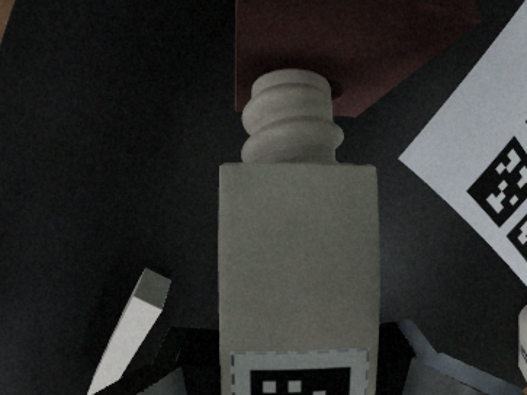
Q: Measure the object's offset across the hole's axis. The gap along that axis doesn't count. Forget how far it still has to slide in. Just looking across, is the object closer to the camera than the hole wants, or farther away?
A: closer
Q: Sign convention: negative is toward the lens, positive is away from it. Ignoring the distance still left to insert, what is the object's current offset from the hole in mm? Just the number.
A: -11.8
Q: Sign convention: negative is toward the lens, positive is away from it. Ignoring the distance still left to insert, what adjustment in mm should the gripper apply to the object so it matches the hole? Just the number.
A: 11.8
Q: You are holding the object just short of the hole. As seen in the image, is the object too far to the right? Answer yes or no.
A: No
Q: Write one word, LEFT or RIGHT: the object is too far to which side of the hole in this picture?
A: LEFT
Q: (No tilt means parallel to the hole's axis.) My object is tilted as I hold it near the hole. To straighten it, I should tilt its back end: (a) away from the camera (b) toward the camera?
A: a
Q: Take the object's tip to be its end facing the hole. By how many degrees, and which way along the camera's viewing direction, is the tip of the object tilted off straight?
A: 7° away from the camera
